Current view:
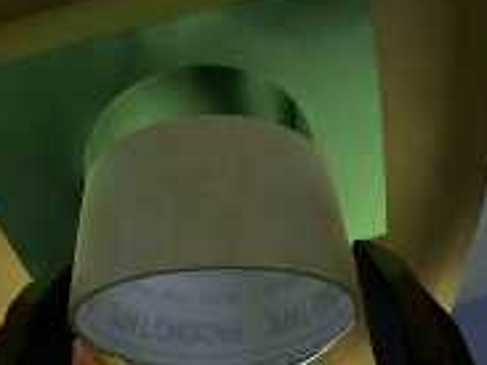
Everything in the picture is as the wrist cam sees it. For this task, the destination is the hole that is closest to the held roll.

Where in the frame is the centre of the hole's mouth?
(201,171)

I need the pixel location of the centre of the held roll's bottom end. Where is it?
(210,200)

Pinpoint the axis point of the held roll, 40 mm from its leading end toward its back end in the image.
(215,315)

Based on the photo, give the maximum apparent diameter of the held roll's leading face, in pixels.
248 px

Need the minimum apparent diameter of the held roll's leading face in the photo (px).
146 px

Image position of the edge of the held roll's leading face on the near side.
(193,114)

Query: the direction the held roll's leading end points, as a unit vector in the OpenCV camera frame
[-0.05, -0.64, 0.76]

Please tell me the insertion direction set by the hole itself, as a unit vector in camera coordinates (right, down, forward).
[-0.12, -0.41, 0.90]

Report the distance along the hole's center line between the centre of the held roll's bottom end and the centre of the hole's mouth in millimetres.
17.5 mm

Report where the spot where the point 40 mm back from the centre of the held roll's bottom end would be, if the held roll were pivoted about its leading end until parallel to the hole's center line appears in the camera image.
(225,294)

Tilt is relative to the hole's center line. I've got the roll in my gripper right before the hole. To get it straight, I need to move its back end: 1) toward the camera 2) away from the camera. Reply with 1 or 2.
1

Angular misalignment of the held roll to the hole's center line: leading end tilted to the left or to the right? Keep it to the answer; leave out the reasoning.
right
